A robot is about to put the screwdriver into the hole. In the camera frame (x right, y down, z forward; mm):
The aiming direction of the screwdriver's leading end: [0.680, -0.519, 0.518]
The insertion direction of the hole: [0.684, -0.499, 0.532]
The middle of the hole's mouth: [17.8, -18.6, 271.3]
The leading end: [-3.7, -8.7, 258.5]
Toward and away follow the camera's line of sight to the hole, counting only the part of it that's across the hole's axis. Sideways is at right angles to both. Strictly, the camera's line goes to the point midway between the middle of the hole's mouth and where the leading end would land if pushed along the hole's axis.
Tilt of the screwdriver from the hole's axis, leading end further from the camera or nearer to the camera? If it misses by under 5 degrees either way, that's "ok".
ok

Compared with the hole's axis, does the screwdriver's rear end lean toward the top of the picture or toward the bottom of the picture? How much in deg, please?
down, 1 degree

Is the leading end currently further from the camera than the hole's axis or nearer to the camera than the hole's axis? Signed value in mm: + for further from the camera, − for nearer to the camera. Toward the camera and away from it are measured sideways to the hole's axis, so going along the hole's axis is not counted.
1.6

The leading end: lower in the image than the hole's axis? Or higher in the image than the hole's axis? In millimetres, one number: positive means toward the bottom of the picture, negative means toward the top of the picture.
-4.6
